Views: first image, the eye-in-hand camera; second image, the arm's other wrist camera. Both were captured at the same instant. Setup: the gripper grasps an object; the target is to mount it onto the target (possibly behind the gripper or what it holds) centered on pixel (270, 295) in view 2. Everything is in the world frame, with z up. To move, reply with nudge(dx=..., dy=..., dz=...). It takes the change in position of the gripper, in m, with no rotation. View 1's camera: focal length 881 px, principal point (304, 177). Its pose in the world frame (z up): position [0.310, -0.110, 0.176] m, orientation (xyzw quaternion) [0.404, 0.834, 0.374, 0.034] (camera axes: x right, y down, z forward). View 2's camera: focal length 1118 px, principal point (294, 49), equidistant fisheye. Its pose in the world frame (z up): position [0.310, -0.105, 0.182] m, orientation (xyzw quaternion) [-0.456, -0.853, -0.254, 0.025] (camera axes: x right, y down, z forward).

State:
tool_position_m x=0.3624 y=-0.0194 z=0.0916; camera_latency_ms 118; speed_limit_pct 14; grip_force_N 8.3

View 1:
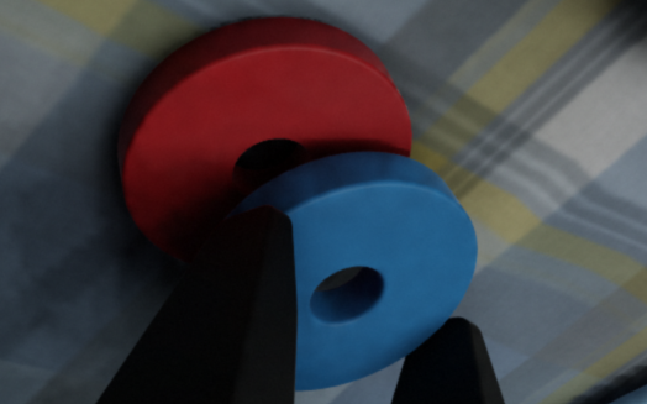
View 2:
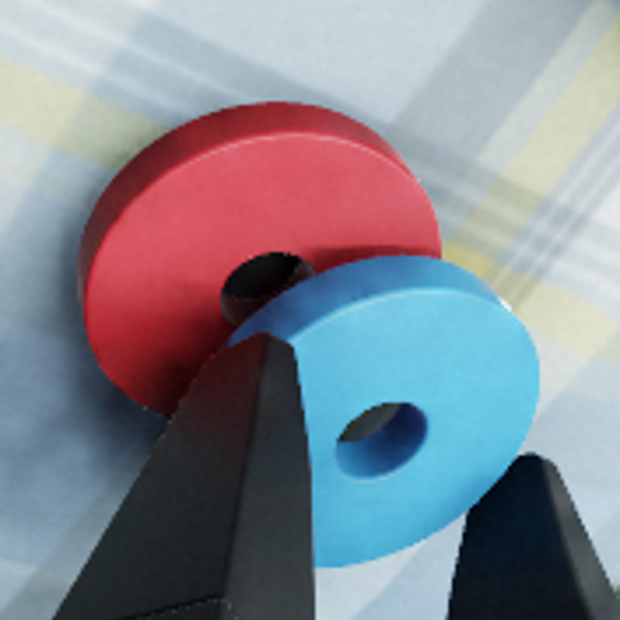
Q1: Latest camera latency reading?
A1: 118 ms
